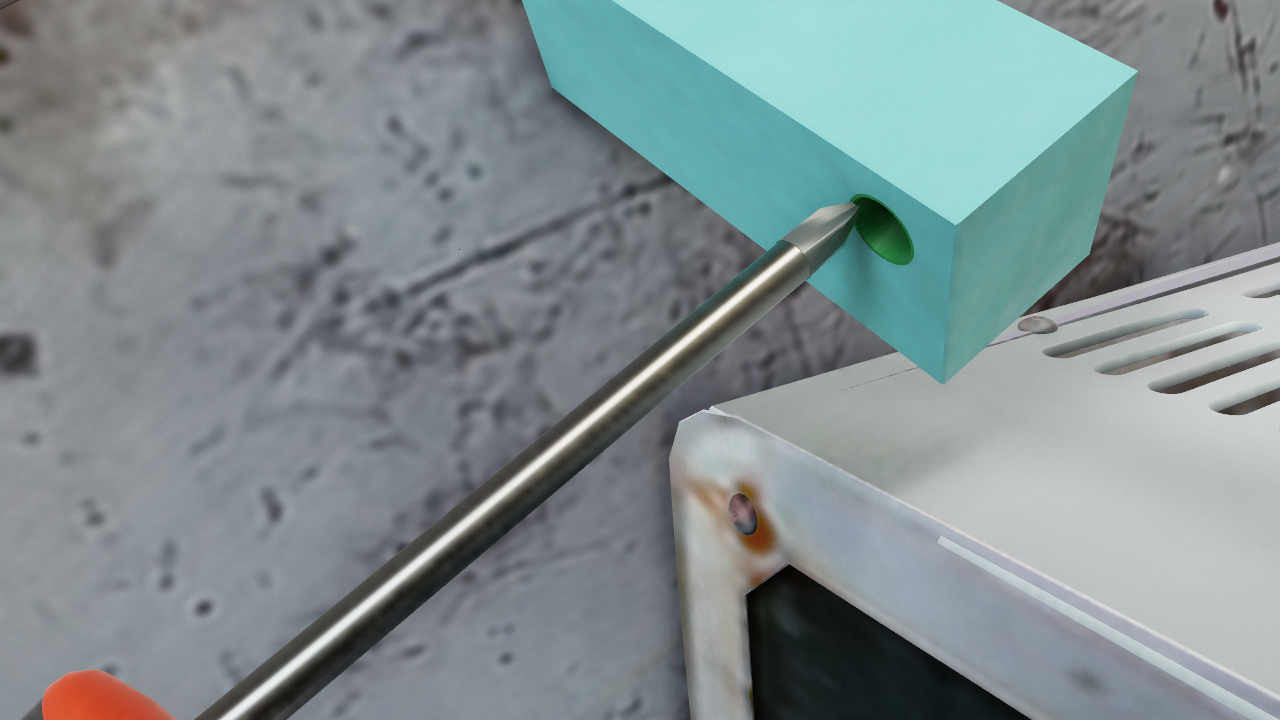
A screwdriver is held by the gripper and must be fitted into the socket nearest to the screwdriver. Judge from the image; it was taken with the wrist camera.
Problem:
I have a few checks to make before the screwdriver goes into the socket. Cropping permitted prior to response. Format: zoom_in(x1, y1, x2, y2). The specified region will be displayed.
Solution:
zoom_in(680, 130, 970, 420)
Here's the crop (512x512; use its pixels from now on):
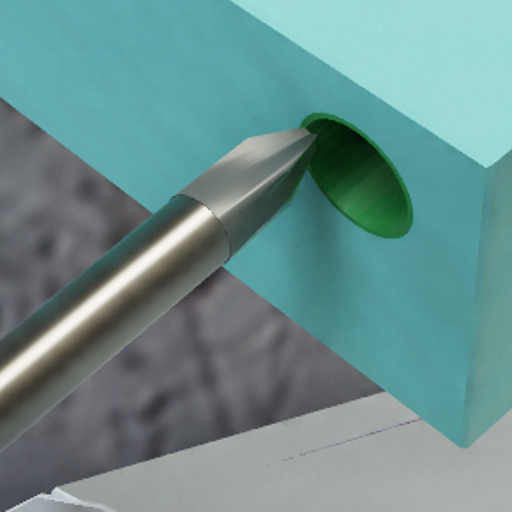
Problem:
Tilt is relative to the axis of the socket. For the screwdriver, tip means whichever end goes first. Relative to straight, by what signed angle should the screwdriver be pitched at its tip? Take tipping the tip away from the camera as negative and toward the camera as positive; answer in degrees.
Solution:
+7°
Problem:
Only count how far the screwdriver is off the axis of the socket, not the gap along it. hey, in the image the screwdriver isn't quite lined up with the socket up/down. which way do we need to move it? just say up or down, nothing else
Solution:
down
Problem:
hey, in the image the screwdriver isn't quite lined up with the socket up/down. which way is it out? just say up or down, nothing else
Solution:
up
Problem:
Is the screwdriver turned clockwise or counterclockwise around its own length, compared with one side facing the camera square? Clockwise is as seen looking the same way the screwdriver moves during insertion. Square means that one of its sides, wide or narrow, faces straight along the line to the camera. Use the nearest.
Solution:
Counterclockwise
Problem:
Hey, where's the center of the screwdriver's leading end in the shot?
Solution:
(310, 137)
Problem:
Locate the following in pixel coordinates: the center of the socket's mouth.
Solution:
(354, 176)
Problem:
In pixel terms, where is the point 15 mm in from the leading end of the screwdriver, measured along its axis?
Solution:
(169, 254)
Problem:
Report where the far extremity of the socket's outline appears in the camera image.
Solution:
(329, 196)
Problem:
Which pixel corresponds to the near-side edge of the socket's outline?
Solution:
(381, 155)
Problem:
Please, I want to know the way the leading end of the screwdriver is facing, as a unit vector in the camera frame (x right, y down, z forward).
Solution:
[0.73, -0.59, 0.35]
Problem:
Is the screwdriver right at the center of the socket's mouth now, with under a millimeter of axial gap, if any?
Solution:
Yes
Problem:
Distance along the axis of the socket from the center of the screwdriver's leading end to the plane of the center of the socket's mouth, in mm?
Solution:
0.6 mm
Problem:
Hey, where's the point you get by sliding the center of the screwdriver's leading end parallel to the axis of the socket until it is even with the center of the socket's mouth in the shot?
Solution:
(316, 132)
